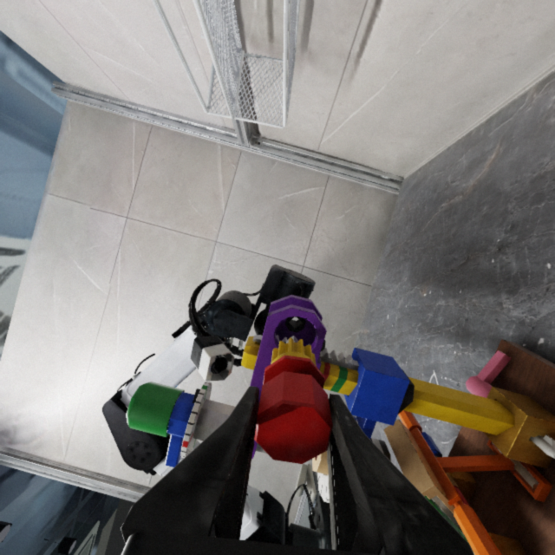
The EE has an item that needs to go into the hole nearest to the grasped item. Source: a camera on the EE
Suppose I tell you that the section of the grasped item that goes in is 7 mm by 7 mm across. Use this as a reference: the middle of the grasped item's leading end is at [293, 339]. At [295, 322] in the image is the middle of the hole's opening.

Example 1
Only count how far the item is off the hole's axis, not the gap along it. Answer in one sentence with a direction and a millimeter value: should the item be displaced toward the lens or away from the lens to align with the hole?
It should be displaced 4.3 mm toward the lens.

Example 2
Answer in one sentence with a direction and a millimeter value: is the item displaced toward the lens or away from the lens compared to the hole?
It is displaced 4.3 mm away from the lens.

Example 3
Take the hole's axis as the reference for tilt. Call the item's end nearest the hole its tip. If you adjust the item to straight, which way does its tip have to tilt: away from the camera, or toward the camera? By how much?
Away from the camera, 6 degrees

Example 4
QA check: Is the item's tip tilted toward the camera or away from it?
The tip is tilted 6° toward the camera.
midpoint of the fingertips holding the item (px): [293, 403]
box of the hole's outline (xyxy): [288, 316, 302, 329]
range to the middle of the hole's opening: 22.9 cm
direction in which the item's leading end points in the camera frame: [0.05, -0.28, 0.96]
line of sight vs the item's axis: 28°
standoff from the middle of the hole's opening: 2.20 cm
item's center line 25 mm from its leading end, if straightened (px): [293, 355]
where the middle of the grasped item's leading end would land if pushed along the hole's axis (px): [293, 328]
